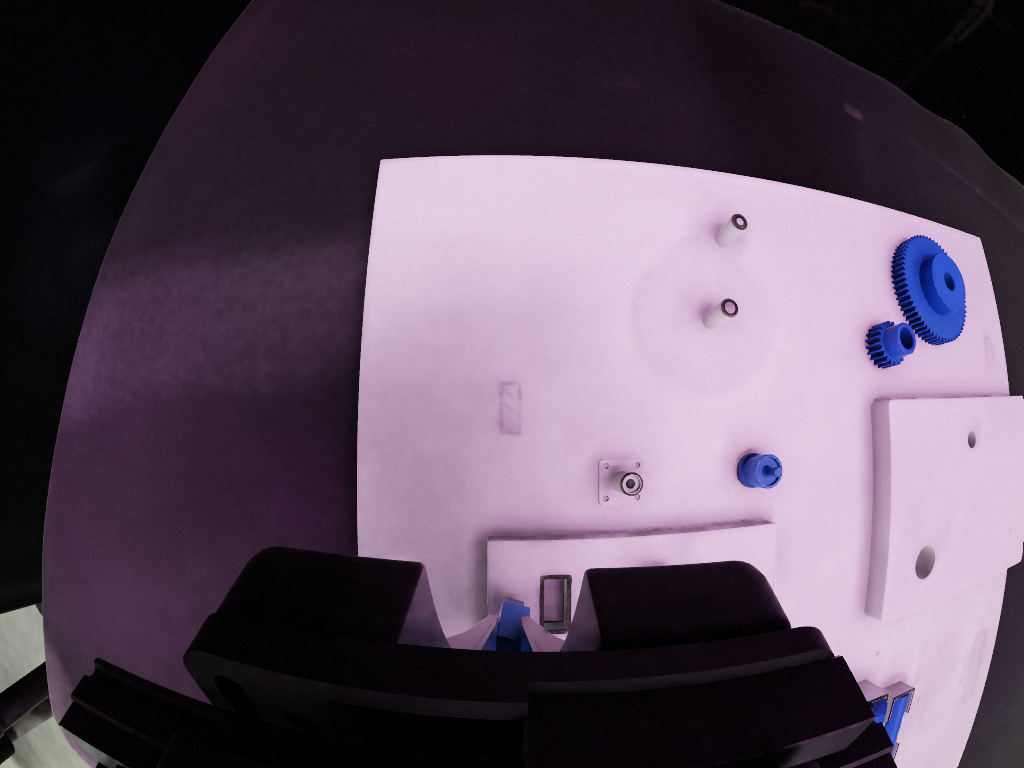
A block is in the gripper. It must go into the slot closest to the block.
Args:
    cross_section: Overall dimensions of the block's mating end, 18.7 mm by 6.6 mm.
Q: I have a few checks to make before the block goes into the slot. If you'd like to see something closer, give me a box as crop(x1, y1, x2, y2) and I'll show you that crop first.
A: crop(390, 490, 590, 690)
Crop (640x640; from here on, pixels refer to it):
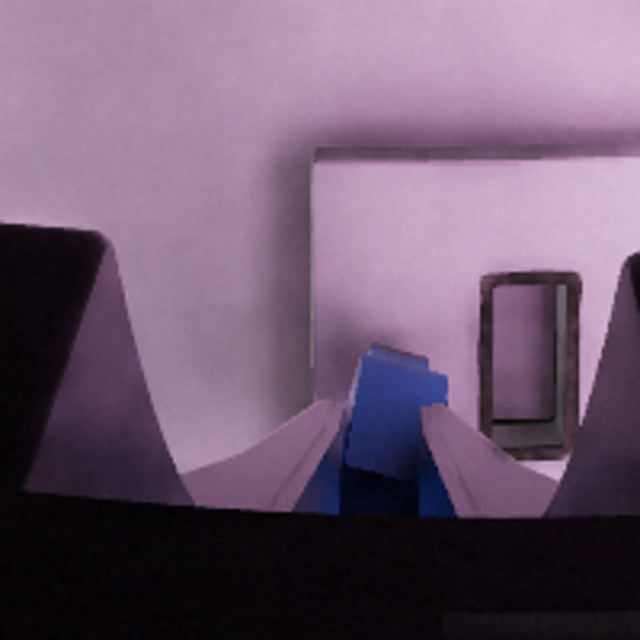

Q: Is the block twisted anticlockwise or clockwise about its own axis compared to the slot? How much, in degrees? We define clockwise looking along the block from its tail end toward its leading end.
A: 16° clockwise

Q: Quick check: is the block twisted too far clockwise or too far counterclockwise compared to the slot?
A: clockwise

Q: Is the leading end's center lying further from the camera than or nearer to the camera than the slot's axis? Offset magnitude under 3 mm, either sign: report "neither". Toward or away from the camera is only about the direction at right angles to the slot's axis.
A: neither

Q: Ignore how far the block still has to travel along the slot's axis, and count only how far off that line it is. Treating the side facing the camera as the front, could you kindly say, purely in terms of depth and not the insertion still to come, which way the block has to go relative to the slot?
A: Toward the front
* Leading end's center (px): (378, 422)
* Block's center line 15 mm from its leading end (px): (376, 473)
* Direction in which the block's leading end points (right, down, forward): [0.00, 0.14, 0.99]
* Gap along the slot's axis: 3.8 mm
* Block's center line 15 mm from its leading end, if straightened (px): (379, 472)
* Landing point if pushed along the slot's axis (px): (377, 411)
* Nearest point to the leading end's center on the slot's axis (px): (533, 379)
